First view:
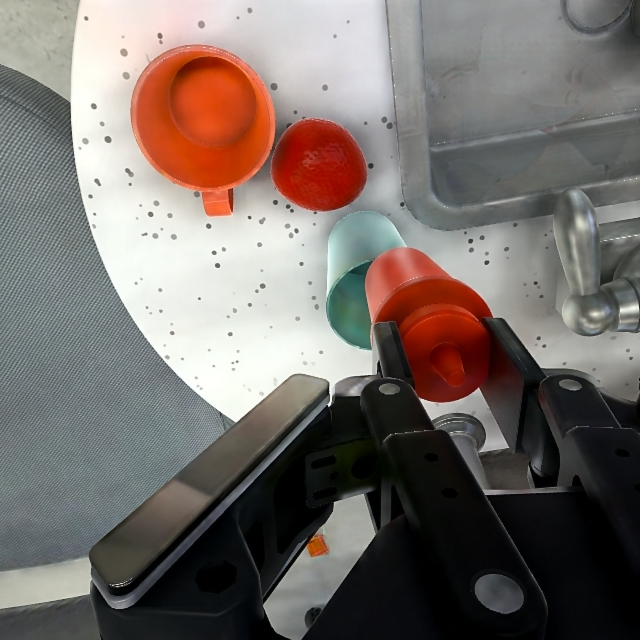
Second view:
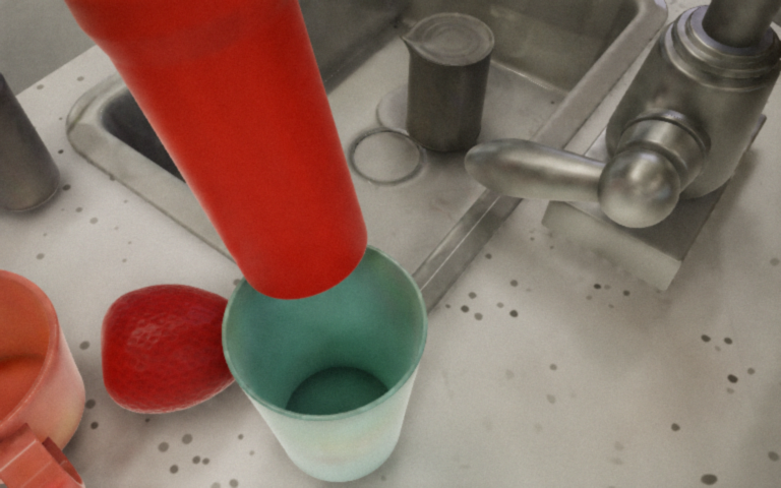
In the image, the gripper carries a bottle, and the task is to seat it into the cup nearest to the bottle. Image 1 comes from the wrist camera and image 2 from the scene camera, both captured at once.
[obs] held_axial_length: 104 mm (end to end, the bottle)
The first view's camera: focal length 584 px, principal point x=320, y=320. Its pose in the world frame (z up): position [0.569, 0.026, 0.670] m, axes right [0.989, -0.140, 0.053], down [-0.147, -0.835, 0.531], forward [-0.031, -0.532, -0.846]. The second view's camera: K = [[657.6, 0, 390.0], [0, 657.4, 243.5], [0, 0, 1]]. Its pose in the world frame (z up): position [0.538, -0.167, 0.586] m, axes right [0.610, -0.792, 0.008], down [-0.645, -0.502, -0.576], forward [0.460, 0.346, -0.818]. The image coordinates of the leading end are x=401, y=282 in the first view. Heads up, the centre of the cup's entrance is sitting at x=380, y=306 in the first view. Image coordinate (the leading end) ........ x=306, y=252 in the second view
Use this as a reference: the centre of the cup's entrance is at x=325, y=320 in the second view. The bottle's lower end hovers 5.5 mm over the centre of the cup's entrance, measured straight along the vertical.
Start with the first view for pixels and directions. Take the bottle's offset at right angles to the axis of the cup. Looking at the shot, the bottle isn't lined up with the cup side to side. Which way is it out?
Right
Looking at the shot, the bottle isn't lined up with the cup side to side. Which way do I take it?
Left
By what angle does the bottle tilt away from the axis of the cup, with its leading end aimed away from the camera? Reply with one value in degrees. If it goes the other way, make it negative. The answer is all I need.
+15
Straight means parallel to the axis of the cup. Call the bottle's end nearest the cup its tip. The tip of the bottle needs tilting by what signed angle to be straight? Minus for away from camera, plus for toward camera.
+15°
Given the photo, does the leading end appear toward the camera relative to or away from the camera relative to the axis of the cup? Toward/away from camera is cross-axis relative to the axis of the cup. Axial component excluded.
toward
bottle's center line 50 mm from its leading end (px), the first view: x=420, y=316
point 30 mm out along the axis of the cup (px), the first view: x=390, y=345
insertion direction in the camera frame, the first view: [-0.05, -0.53, 0.85]
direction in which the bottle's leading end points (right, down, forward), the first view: [0.00, -0.29, 0.96]
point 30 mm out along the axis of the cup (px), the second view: x=314, y=247
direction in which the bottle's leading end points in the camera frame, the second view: [0.21, 0.68, 0.70]
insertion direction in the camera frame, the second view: [-0.01, 0.58, 0.82]
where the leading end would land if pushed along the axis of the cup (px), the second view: x=308, y=264
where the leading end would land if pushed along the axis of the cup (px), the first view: x=399, y=276
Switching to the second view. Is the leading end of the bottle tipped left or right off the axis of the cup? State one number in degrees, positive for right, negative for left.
+11
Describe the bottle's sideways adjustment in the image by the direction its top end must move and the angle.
Right, 11°
